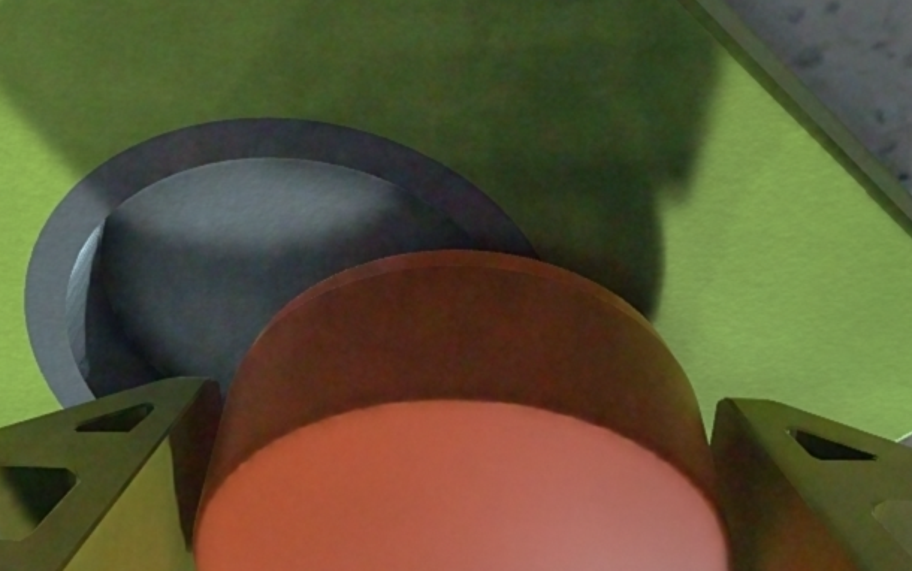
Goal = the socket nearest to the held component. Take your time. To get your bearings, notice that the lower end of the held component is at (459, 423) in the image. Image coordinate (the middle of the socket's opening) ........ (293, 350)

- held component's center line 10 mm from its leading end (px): (459, 504)
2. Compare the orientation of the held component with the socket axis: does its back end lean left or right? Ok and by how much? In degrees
0°
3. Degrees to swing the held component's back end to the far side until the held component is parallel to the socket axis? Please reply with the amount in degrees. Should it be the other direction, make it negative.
-1
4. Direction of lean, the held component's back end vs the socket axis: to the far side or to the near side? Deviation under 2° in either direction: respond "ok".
ok
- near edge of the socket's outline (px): (301, 159)
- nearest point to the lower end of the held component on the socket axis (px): (286, 382)
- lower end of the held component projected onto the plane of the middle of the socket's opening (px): (459, 390)
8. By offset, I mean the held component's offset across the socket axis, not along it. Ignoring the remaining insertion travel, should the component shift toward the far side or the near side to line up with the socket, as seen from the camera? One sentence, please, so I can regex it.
It should shift toward the near side.
